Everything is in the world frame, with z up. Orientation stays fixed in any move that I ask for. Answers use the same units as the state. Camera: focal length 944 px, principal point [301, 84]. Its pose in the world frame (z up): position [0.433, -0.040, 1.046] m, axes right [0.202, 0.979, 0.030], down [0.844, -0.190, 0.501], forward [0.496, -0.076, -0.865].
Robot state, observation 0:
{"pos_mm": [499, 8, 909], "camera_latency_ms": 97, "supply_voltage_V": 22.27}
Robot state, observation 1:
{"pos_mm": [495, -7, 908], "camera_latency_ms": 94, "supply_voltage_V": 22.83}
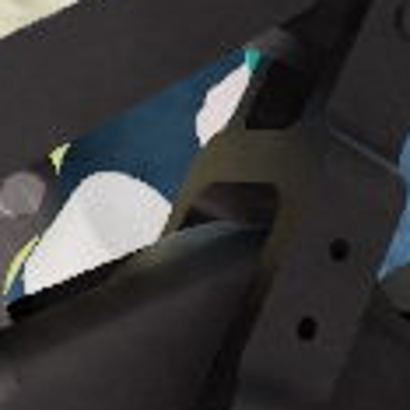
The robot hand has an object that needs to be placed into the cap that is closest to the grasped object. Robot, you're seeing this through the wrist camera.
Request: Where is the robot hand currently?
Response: [495, -7, 908]

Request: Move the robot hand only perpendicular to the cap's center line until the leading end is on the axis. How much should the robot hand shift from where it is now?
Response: [-4, -3, -5]

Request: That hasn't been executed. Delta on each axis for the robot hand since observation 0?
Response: [-4, -15, -1]
